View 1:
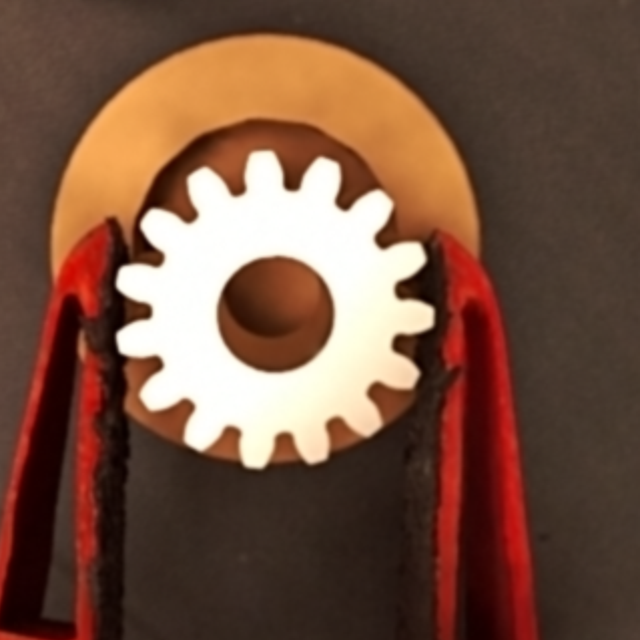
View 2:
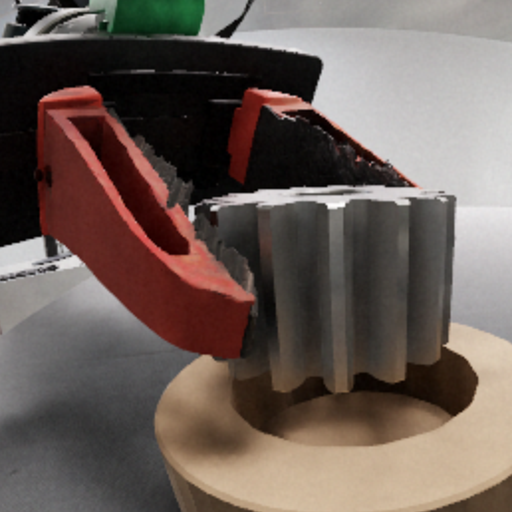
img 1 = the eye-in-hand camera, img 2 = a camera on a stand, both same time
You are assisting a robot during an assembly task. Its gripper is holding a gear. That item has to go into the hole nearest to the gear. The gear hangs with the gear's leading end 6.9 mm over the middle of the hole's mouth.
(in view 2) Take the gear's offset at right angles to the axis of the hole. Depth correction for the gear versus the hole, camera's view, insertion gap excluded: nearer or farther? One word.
nearer

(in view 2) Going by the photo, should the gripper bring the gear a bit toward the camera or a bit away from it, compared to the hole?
A bit toward the camera, 2.5 mm.

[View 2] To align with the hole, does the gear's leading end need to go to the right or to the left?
Right

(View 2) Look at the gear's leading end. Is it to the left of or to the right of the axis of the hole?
Left

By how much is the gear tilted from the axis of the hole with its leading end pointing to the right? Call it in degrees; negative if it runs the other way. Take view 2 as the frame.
-1

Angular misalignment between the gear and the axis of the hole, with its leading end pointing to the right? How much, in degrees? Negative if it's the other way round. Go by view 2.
-1

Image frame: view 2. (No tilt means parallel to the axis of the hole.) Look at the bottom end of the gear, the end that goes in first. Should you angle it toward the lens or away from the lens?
toward

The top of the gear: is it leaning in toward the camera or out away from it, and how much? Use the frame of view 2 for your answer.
In toward the camera, 2 degrees

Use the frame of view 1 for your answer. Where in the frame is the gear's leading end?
x=271, y=289

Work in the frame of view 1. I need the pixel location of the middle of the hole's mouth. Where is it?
x=266, y=255

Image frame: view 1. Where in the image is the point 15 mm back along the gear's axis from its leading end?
x=273, y=303

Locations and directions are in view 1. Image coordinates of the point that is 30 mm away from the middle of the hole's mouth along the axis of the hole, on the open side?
x=268, y=284

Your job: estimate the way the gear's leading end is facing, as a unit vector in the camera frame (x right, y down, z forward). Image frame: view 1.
[0.10, -0.08, 0.99]

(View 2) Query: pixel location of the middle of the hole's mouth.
x=353, y=375

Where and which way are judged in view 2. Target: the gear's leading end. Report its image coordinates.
x=329, y=335

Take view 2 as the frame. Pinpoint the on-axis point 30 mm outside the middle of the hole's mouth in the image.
x=345, y=205

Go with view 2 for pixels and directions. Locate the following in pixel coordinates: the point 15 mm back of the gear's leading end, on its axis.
x=326, y=253

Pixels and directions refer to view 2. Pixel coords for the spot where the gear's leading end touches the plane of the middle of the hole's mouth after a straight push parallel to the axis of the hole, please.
x=332, y=371

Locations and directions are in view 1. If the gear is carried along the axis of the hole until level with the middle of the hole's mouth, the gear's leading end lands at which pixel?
x=270, y=282
